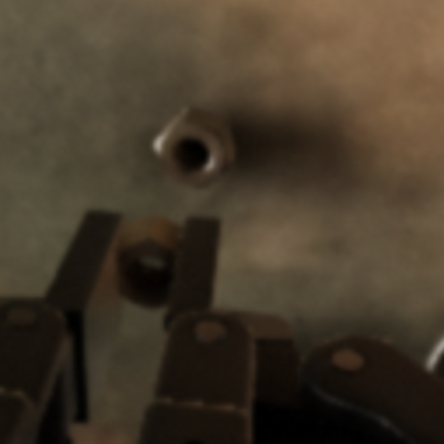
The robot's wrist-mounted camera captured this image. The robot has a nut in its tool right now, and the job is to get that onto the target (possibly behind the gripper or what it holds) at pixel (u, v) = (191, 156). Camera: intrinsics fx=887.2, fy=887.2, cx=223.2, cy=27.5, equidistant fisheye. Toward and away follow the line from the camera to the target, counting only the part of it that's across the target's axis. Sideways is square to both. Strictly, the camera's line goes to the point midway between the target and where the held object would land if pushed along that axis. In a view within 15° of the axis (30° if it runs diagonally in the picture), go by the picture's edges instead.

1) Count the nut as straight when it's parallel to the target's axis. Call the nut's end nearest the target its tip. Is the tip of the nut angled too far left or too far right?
Too far left

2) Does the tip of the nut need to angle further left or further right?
Further right

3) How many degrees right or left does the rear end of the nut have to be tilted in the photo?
8° left.

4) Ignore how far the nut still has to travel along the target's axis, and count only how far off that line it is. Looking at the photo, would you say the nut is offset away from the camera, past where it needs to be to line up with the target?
Yes
